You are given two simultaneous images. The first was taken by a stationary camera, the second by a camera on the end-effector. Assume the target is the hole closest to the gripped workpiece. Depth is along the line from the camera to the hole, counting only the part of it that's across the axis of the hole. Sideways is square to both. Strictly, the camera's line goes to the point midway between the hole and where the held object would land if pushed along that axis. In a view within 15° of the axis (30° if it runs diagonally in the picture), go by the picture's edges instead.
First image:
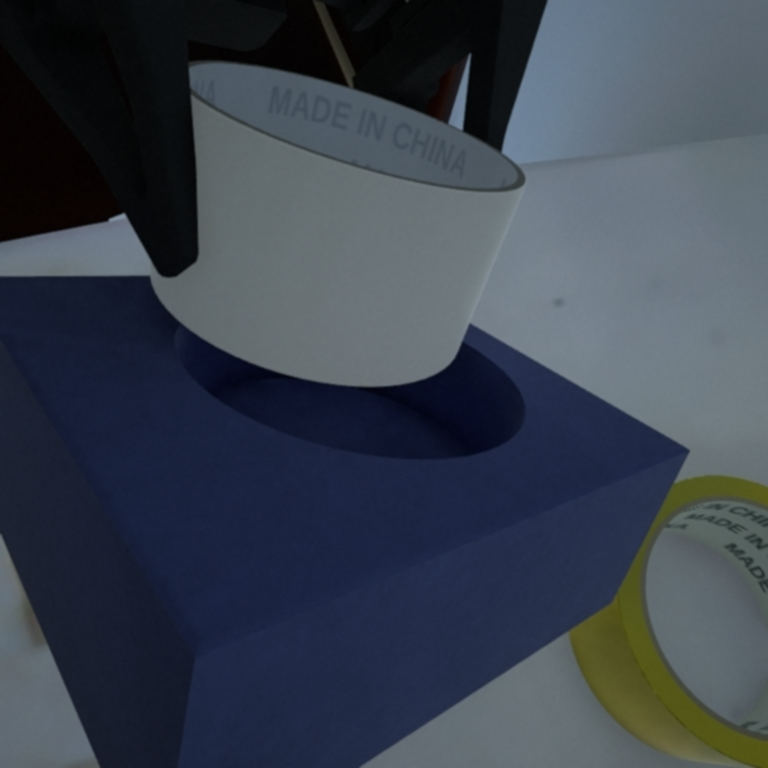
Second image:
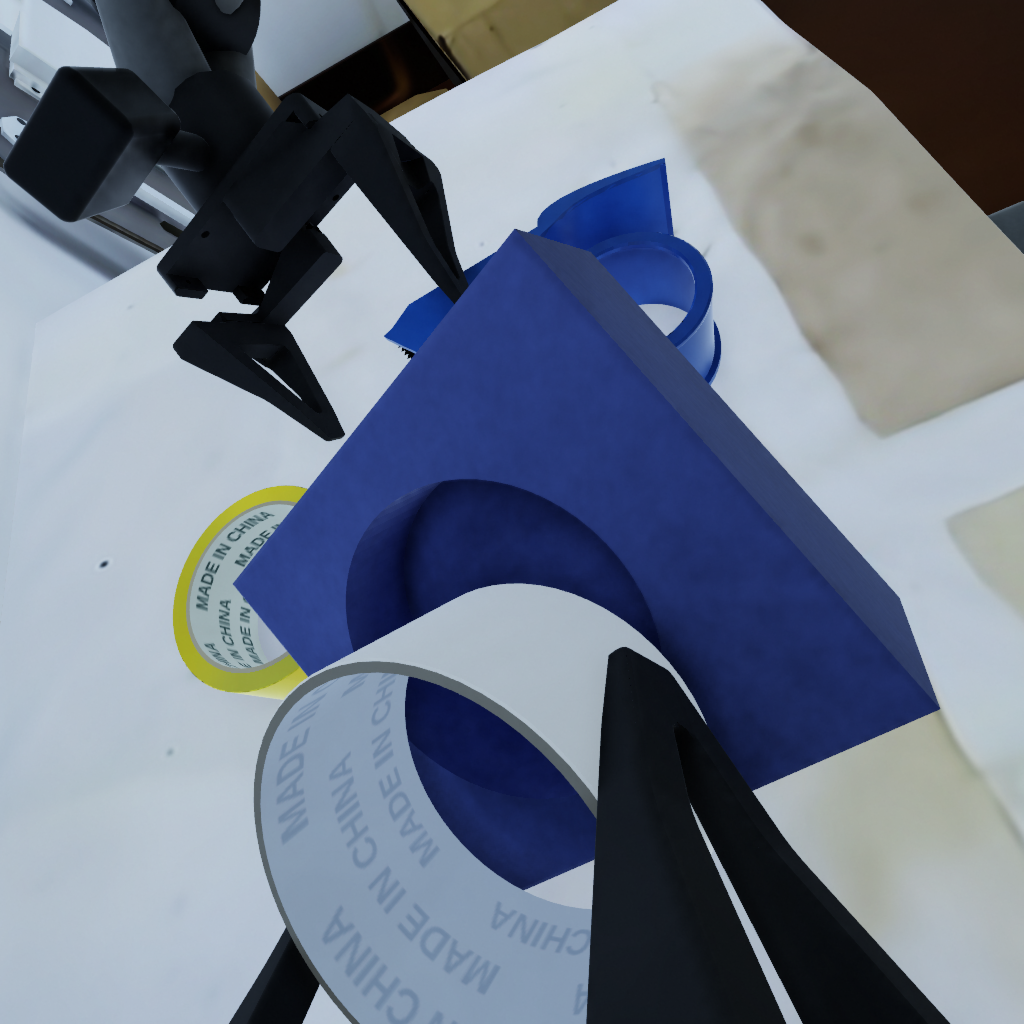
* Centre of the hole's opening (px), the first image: [356, 360]
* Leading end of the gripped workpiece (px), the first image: [313, 296]
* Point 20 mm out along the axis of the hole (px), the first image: [375, 280]
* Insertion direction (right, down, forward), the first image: [-0.23, 0.88, 0.42]
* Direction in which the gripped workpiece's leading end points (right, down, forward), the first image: [-0.28, 0.81, 0.52]
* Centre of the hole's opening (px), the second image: [487, 648]
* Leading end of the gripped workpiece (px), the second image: [538, 753]
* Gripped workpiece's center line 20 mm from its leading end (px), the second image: [496, 804]
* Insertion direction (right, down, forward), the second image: [0.40, -0.28, 0.87]
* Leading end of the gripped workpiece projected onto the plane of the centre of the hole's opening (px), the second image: [547, 738]
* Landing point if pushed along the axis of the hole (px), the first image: [309, 316]

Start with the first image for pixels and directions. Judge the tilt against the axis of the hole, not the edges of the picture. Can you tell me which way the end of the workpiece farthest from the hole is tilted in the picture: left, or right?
Right

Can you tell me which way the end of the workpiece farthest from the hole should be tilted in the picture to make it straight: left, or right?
Left

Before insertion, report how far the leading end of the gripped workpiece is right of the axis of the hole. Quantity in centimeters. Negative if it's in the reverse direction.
-1.39

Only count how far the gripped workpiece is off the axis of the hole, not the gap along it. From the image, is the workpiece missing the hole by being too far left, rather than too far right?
Yes

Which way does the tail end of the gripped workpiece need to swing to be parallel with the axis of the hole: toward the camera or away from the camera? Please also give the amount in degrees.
Away, 7°

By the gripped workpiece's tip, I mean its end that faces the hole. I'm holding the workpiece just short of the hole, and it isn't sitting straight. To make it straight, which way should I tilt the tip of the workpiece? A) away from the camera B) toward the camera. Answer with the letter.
B

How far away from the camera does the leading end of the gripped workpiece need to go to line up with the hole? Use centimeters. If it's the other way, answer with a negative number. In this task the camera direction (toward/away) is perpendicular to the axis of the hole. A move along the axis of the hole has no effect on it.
-2.17

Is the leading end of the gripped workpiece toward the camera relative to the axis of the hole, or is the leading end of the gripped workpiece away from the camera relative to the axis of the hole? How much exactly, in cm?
Away, 2.17 cm

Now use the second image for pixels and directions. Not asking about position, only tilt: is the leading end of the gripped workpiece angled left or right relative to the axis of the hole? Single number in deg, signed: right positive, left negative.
+6

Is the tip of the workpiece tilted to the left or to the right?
The tip is tilted to the right.
